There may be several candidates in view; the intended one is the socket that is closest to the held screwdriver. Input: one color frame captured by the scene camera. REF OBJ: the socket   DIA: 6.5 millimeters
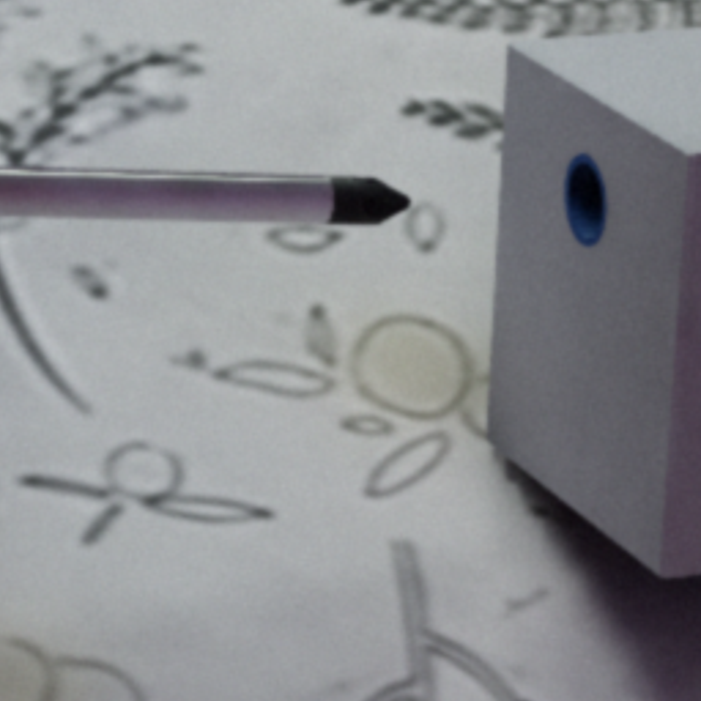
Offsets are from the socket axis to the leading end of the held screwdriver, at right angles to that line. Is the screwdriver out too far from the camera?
No
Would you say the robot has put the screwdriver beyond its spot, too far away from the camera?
No
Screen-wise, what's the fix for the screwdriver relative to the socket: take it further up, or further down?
Take it further down on the screen.
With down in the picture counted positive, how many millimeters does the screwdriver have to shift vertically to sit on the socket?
1.1 mm
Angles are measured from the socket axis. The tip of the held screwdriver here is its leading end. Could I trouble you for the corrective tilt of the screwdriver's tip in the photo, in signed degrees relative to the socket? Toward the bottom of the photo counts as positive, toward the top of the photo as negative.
-6°
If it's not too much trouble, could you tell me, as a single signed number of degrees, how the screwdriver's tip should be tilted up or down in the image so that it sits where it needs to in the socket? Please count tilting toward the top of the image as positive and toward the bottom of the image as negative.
+6°
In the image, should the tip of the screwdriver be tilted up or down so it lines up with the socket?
up
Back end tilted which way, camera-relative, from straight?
Toward the camera.
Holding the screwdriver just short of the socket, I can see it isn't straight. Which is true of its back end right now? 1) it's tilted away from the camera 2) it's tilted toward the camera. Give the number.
2
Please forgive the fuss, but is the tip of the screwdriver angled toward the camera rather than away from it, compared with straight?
No
